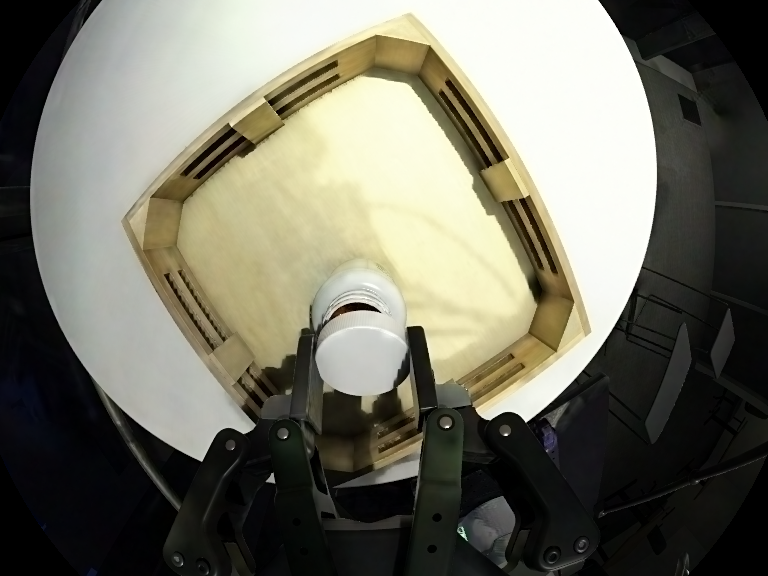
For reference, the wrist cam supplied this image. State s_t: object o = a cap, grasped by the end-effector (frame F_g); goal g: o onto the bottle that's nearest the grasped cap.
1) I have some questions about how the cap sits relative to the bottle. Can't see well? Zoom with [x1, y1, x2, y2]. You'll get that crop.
[280, 250, 420, 390]
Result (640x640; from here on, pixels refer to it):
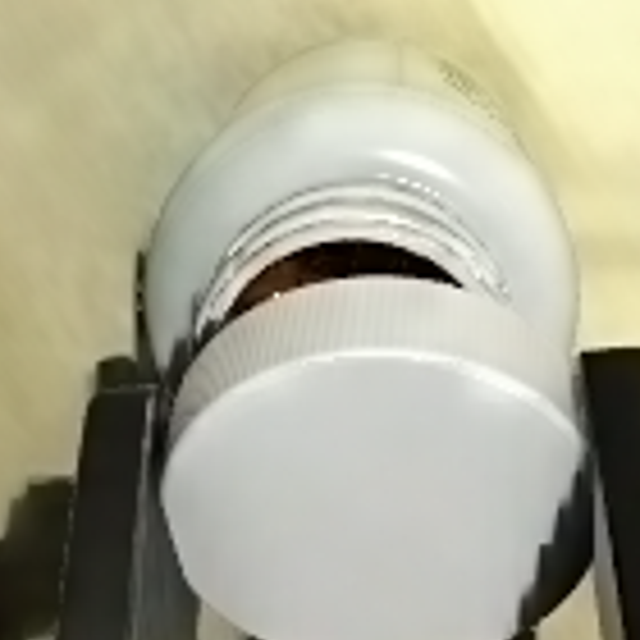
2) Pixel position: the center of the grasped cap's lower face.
x=382, y=449
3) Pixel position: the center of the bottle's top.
x=354, y=380
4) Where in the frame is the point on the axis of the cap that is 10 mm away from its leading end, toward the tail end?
x=382, y=523
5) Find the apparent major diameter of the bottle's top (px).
321 px
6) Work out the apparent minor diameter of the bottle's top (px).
298 px
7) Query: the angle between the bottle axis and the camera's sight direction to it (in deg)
21°
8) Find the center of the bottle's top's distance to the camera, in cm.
14.4 cm
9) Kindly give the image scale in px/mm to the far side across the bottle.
8.6
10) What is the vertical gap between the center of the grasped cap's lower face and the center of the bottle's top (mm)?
18.5 mm
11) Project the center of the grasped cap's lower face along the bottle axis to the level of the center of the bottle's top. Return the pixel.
x=383, y=381
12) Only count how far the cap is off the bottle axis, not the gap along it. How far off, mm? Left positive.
-3.1 mm
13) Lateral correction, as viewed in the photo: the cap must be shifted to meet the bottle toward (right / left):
Left
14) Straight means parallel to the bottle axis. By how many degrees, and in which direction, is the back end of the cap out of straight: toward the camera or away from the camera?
18°, away from the camera
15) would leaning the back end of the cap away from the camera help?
no
